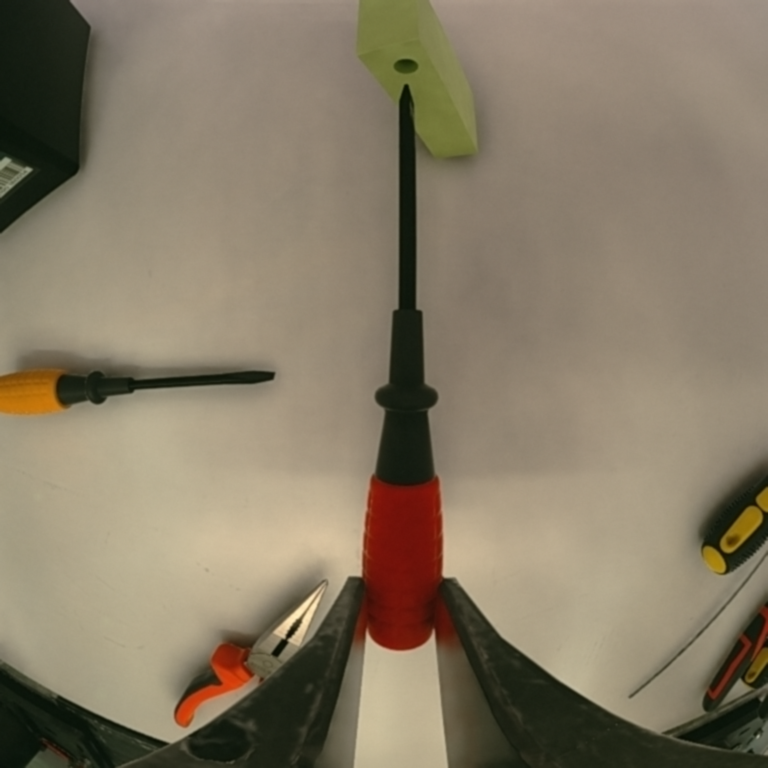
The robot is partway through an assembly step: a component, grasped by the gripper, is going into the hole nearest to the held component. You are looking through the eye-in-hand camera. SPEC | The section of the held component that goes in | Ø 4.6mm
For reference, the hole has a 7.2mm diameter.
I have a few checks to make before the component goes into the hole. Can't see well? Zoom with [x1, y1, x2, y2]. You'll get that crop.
[320, 20, 480, 180]
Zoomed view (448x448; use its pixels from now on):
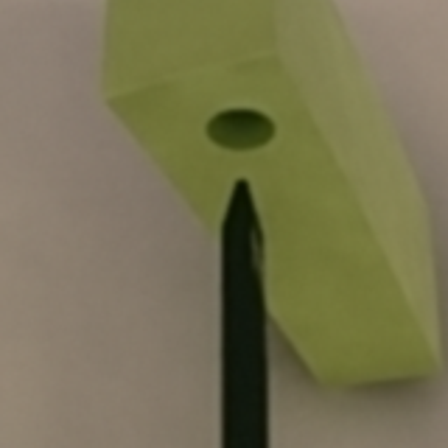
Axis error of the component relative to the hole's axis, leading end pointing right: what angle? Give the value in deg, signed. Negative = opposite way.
0
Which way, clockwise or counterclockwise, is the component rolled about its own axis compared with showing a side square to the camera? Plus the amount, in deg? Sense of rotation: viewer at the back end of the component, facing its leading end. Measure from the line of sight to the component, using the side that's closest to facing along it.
20 degrees counterclockwise
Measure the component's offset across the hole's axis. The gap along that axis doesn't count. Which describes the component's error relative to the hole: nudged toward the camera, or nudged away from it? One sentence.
It's nudged away from the camera.
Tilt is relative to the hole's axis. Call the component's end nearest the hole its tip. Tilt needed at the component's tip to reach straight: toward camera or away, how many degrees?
Away, 3°
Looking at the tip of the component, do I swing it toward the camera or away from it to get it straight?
Away
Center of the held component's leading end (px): [242, 181]
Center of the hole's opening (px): [240, 129]
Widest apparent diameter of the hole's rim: 70 px
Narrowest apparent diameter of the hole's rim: 42 px
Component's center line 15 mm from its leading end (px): [243, 300]
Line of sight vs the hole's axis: 49 degrees
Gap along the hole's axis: 5.9 mm
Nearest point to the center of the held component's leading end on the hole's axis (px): [241, 170]
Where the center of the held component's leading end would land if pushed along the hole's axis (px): [241, 140]
